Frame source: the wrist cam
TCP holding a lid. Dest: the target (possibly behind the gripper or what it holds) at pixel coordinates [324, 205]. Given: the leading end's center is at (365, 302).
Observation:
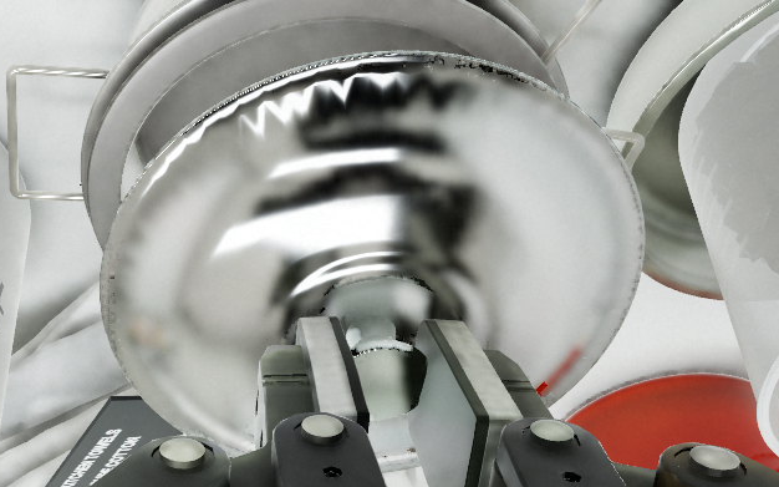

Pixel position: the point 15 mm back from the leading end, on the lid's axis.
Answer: (375, 359)
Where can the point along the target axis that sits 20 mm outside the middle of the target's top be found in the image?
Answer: (332, 275)
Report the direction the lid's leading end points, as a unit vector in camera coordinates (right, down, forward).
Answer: [0.00, -0.72, 0.70]
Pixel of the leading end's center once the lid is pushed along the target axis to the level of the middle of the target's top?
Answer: (348, 181)
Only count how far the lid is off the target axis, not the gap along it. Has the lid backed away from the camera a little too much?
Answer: No
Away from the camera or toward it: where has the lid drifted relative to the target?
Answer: Toward it
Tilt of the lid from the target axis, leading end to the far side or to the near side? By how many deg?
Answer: 7.0 deg to the far side
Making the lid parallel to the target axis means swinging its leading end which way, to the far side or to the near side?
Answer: Near side
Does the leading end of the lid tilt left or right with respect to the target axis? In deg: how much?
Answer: 1.2 deg left
